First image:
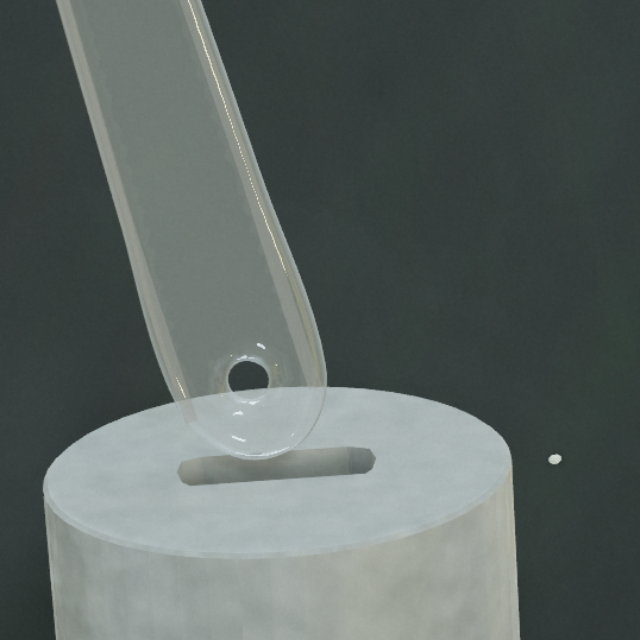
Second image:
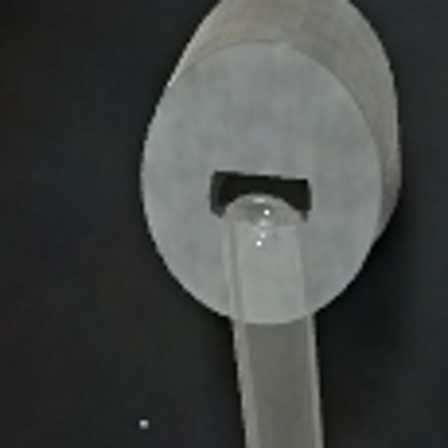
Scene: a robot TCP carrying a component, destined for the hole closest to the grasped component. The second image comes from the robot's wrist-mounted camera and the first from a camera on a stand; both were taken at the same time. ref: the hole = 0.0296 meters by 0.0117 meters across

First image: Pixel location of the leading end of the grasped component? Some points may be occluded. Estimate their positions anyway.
(274, 456)
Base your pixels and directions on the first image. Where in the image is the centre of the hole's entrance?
(276, 465)
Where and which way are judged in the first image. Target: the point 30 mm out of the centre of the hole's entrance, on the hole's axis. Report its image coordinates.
(263, 273)
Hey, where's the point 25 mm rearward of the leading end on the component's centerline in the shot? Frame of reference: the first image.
(224, 300)
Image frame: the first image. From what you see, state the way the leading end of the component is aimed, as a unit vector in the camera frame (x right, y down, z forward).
[0.31, 0.92, 0.23]
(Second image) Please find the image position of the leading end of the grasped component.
(259, 201)
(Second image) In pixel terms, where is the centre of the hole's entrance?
(259, 199)
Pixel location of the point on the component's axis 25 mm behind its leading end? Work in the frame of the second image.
(265, 256)
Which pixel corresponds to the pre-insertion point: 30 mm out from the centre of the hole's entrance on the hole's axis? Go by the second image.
(241, 253)
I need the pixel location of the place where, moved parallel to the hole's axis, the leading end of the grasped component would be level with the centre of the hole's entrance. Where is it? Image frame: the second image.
(260, 199)
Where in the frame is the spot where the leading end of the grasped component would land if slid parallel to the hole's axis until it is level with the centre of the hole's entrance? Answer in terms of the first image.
(275, 465)
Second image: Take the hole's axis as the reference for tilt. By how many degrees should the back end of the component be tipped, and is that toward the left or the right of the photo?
15°, toward the left.
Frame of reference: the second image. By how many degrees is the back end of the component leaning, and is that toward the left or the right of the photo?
15°, toward the right.
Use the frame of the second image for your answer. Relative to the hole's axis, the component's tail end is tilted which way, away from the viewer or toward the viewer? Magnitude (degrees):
1 degree away
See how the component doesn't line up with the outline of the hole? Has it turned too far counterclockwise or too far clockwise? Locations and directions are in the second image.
clockwise
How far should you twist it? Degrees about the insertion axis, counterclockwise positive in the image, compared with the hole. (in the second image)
+5
